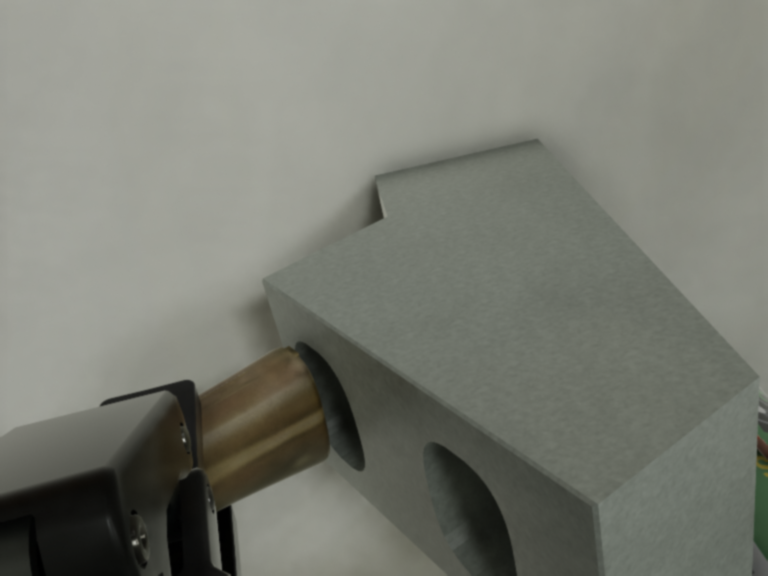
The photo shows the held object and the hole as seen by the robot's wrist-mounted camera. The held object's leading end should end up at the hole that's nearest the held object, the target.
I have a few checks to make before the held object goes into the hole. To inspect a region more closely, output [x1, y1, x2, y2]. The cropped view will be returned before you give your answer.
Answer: [230, 240, 500, 510]
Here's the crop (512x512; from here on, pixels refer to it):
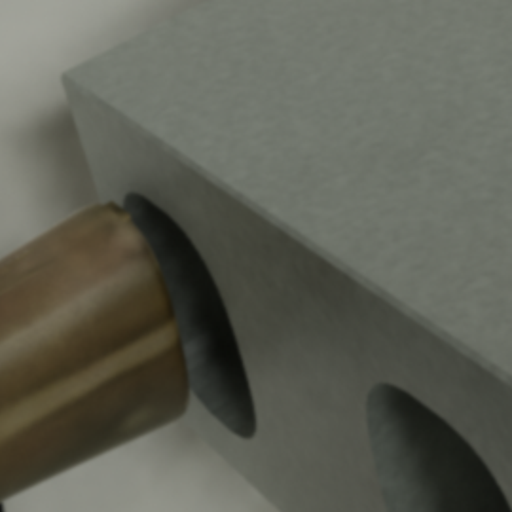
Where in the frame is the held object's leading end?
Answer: [147, 307]
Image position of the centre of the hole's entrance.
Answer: [189, 318]
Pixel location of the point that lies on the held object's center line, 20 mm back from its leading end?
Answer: [15, 376]
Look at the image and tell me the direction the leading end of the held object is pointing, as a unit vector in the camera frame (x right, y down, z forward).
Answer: [0.80, -0.37, 0.46]
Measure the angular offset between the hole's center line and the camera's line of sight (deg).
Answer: 73°
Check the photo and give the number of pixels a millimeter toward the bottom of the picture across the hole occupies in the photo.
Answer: 7.4
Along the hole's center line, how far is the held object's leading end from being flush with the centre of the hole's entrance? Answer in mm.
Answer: 4.3 mm
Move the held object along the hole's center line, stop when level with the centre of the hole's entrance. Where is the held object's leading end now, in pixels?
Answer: [173, 292]
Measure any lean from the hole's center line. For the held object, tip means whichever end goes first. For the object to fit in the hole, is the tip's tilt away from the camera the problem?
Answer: Yes
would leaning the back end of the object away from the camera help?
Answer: yes
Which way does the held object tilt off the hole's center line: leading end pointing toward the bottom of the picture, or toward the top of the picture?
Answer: Down
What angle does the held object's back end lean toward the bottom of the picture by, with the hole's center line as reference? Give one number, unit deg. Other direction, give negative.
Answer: -3
